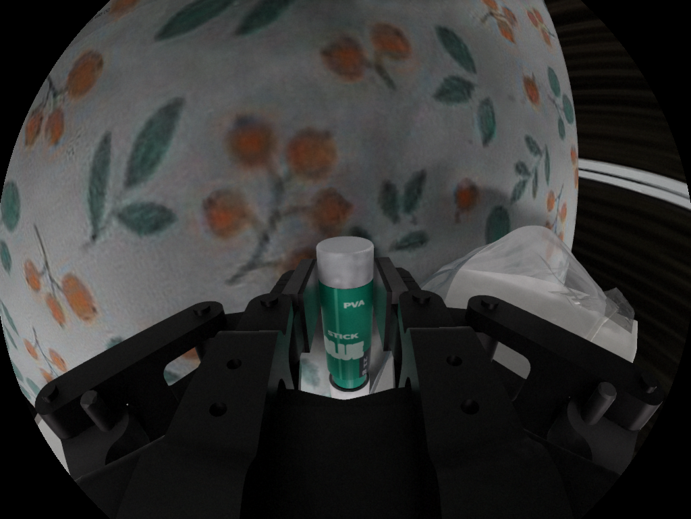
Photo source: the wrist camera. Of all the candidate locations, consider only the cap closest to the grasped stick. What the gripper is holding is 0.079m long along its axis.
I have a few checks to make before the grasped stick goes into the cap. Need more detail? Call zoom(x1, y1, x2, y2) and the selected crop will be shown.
zoom(250, 270, 420, 440)
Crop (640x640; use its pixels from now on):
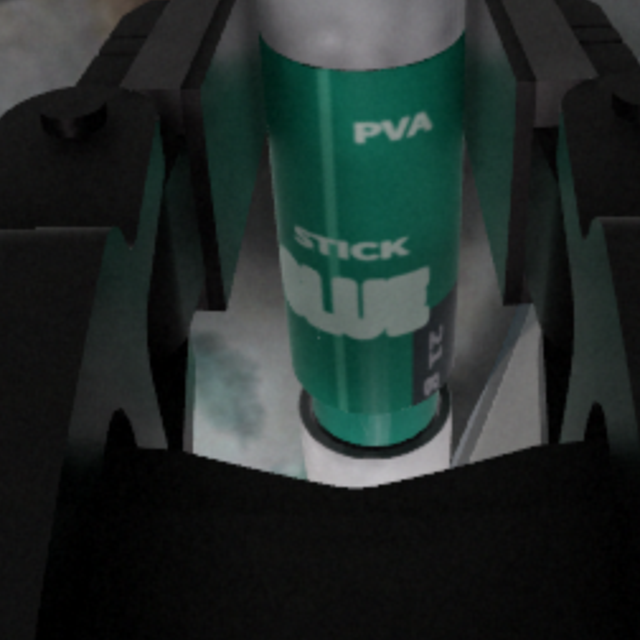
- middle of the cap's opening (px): (374, 400)
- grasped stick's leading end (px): (374, 398)
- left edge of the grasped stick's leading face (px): (311, 400)
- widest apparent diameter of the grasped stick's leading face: 126 px
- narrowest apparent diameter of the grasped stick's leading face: 92 px
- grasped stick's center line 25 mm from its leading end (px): (371, 281)
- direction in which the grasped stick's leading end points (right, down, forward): [0.03, 0.93, 0.37]
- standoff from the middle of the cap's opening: 3 mm
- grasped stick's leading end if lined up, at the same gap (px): (374, 389)
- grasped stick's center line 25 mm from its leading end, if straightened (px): (369, 279)
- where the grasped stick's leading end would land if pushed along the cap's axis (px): (375, 409)
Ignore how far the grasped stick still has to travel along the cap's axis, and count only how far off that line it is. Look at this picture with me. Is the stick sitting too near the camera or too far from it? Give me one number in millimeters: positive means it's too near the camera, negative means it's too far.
+2 mm
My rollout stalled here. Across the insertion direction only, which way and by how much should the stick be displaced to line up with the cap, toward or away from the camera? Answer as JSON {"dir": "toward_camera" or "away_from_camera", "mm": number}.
{"dir": "away_from_camera", "mm": 2}
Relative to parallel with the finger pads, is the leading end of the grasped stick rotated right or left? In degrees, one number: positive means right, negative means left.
0
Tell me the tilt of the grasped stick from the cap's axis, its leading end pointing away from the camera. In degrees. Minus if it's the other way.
1
